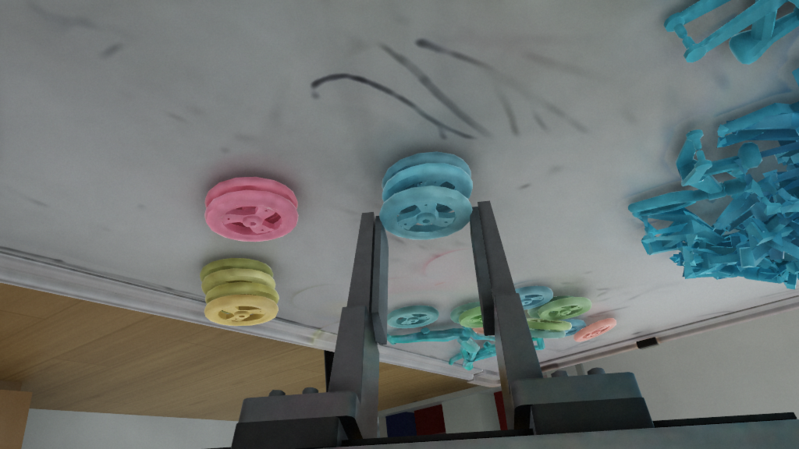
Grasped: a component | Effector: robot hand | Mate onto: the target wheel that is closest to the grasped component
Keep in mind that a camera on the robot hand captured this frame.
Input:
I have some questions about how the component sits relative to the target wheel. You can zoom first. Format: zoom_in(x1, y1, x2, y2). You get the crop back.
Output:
zoom_in(320, 120, 510, 310)
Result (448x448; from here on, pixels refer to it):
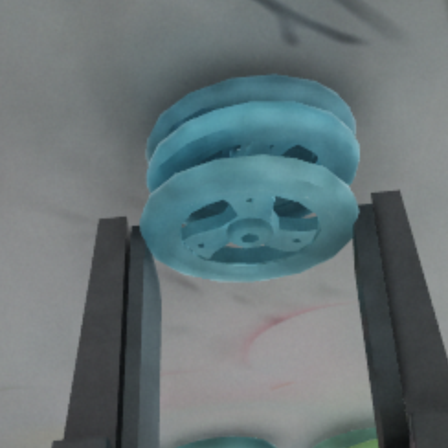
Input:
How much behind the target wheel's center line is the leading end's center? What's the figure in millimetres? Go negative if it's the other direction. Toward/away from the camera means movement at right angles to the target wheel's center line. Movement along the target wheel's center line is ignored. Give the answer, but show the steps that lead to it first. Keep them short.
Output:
Leading end at x=247, y=207, target wheel at x=255, y=185
Gap along the axis ≈ 3.1 mm
Pushed straight on, it lands at x=245, y=188
Its miss has a component of 1.8 px away from the viewer
Scale that way ≈ 3.53 px/mm
Offset = 1.8 / 3.53 = 0.5 mm
Answer: 0.5
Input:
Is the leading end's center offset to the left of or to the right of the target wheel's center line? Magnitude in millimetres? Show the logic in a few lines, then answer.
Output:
Leading end at x=247, y=207, target wheel at x=255, y=185
Gap along the axis ≈ 3.1 mm
Pushed straight on, it lands at x=245, y=188
Its miss has a component of 10.7 px to the left
Scale that way ≈ 7.04 px/mm
Offset = 10.7 / 7.04 = 1.5 mm
Answer: left, 1.5 mm
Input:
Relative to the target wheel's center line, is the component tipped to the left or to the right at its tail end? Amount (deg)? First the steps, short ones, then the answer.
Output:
Leading end at x=247, y=207
10 mm back along its center line: x=252, y=269
If it were straight, that would be at x=257, y=270
The difference has a component of 5.1 px to the left
At about 7.27 px/mm, that's 5.1 / 7.27 = 0.7 mm
Its tail end leans asin(0.7 / 10) = 4° that way, so its leading end points to the right
Answer: left, 4°
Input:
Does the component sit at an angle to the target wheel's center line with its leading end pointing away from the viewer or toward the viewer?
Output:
away
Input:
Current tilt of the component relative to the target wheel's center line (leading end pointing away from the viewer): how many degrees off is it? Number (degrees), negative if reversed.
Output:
2
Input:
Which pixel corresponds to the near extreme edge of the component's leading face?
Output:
x=238, y=149
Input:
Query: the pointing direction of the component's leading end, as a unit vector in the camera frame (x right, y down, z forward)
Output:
[-0.04, -0.87, 0.49]
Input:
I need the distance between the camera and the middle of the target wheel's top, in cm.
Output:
18.3 cm
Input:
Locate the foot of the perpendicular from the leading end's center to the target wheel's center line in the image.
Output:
x=258, y=204
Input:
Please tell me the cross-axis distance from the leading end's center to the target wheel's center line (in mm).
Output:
1.6 mm
